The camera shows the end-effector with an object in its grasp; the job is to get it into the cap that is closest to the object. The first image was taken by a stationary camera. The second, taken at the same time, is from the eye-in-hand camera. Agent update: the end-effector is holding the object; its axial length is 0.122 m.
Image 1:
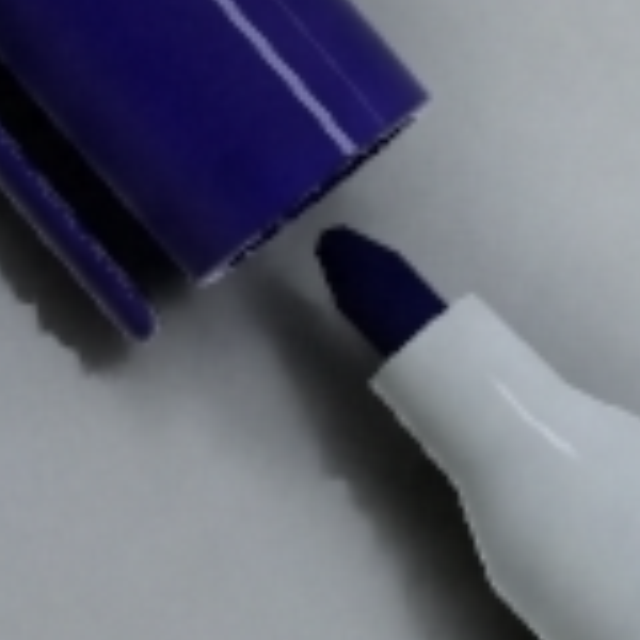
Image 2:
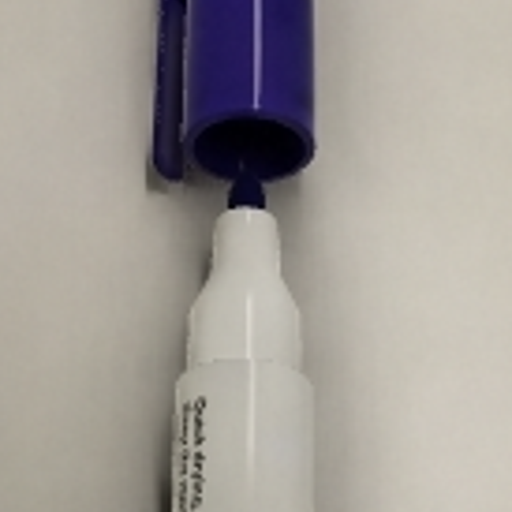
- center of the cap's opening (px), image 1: (318, 194)
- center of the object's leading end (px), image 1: (322, 230)
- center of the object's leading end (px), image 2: (247, 171)
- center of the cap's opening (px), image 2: (249, 150)
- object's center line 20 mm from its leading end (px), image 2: (245, 321)
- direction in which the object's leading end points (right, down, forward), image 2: [0.01, -0.95, 0.32]
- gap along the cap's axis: 2 mm
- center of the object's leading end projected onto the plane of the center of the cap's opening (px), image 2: (247, 159)
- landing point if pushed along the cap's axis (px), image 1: (302, 208)
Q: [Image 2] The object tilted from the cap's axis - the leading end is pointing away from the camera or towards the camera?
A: away
